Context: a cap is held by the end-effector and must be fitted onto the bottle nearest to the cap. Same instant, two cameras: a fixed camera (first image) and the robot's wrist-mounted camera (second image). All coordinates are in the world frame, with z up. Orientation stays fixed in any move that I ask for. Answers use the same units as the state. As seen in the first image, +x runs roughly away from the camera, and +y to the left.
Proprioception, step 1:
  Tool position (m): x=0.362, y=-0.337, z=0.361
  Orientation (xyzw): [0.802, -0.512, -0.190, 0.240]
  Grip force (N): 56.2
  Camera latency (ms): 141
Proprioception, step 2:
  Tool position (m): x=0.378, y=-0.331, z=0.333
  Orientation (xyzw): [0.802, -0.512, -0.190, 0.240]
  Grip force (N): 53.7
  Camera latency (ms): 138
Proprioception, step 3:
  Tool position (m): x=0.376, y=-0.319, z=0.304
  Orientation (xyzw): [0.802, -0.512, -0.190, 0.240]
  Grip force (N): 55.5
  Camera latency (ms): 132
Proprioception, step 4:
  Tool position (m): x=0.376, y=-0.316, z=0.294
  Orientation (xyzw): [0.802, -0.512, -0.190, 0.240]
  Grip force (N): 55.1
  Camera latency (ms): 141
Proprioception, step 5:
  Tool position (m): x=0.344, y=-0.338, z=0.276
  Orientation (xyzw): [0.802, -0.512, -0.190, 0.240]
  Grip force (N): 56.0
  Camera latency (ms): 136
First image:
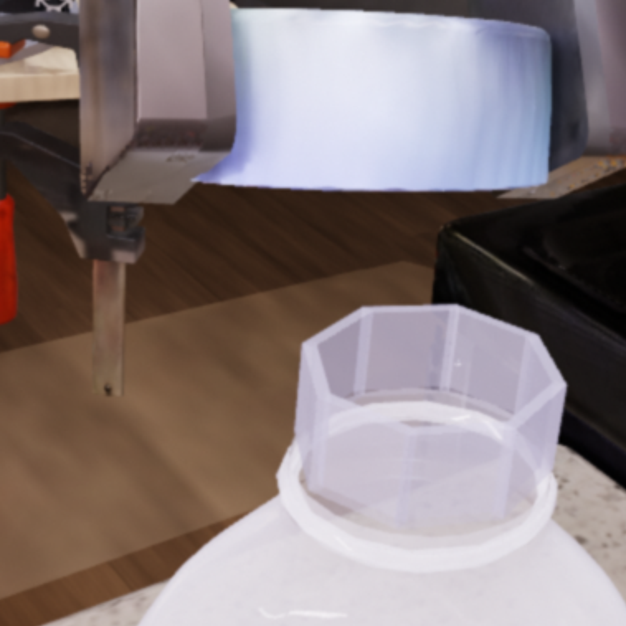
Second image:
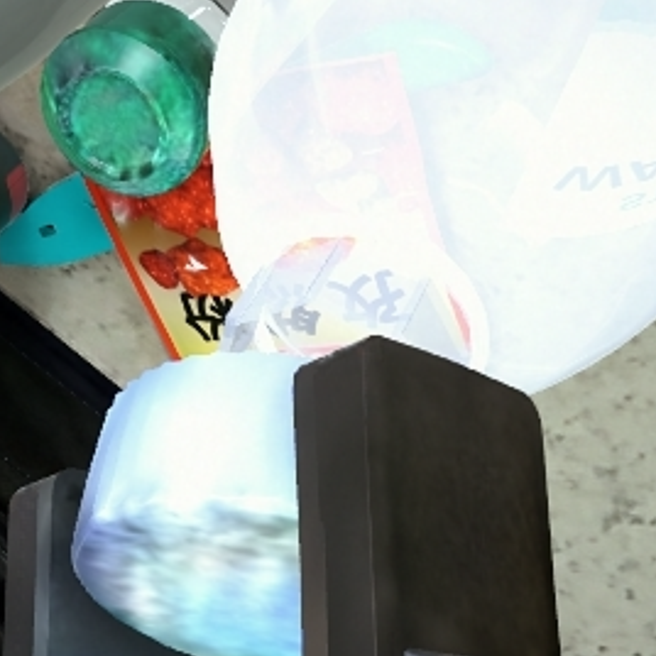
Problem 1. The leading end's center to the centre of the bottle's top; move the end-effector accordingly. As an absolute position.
x=0.356, y=-0.347, z=0.251

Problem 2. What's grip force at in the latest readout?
56.0 N

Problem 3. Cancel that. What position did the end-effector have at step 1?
x=0.362, y=-0.337, z=0.361

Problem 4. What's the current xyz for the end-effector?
x=0.344, y=-0.338, z=0.276

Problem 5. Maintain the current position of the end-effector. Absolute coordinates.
x=0.344, y=-0.338, z=0.276
